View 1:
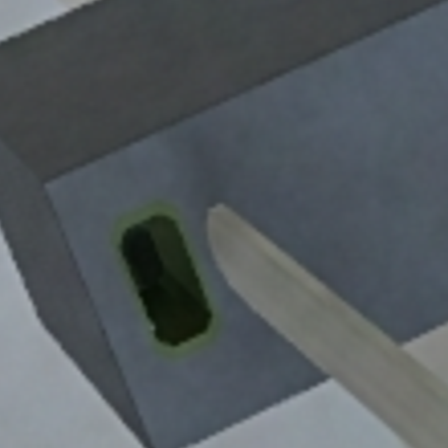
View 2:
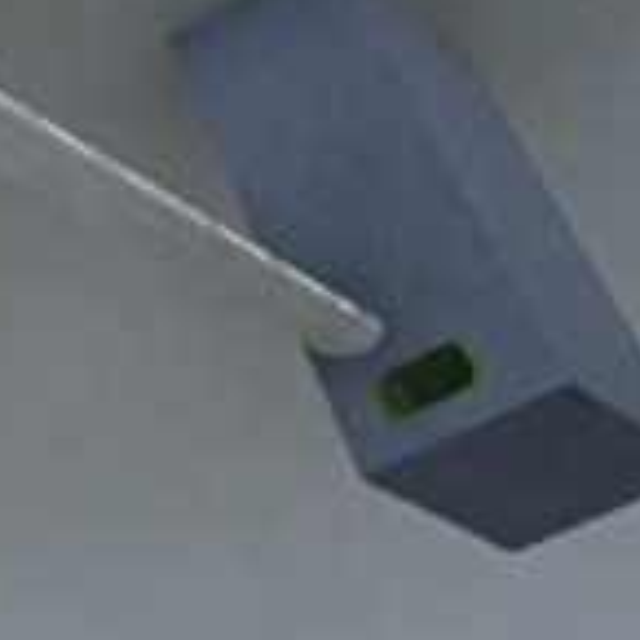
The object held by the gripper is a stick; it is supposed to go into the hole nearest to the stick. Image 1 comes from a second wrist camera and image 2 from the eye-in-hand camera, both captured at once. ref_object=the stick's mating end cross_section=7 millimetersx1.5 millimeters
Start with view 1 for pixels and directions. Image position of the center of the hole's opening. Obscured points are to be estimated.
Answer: (166, 281)
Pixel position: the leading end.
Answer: (219, 239)
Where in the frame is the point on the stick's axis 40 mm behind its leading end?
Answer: (429, 418)
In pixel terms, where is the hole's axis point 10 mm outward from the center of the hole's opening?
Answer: (207, 321)
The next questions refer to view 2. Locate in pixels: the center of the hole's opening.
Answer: (425, 380)
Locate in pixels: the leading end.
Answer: (361, 343)
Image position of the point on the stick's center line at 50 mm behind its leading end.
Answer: (97, 189)
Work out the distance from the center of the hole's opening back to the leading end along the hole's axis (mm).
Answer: 5 mm
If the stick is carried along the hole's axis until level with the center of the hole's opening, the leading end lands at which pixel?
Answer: (382, 355)
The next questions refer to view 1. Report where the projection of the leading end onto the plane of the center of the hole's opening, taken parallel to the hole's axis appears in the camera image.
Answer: (200, 222)
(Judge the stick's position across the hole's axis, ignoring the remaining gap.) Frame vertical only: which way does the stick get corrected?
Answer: Toward the bottom
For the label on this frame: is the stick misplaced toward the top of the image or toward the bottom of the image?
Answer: Top
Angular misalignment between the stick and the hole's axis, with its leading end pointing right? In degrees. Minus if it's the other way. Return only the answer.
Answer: -1
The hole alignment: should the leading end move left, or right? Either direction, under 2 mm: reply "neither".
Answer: left
